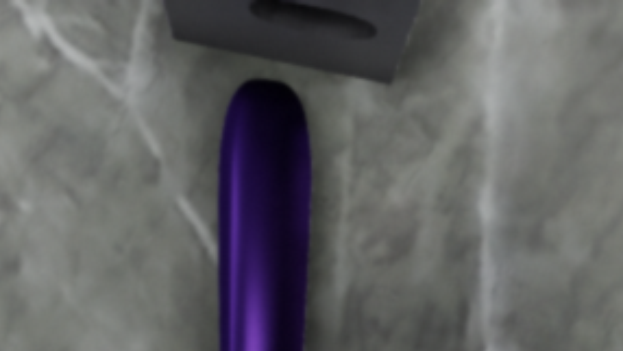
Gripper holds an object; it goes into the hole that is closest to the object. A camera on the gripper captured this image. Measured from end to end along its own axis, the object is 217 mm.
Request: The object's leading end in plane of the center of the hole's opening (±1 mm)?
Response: no
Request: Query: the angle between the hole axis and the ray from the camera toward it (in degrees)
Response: 64
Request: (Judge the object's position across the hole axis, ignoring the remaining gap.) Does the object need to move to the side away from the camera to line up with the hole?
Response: No
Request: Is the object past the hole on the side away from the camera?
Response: Yes
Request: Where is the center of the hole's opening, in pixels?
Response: [313, 20]
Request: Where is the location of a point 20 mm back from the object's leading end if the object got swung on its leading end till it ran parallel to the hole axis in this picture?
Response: [246, 185]
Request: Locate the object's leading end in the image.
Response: [266, 81]
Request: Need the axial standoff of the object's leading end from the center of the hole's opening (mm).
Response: 7.3
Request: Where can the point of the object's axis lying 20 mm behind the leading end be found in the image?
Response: [263, 187]
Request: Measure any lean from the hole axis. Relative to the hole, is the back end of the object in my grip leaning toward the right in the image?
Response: Yes
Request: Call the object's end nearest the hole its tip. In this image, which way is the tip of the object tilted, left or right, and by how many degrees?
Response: Left, 9 degrees
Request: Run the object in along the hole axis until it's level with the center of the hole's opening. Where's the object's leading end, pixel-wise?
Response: [273, 43]
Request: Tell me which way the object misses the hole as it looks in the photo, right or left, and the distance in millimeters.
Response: Left, 6.3 millimeters
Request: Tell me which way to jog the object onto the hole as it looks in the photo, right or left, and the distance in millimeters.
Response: Right, 6.3 millimeters
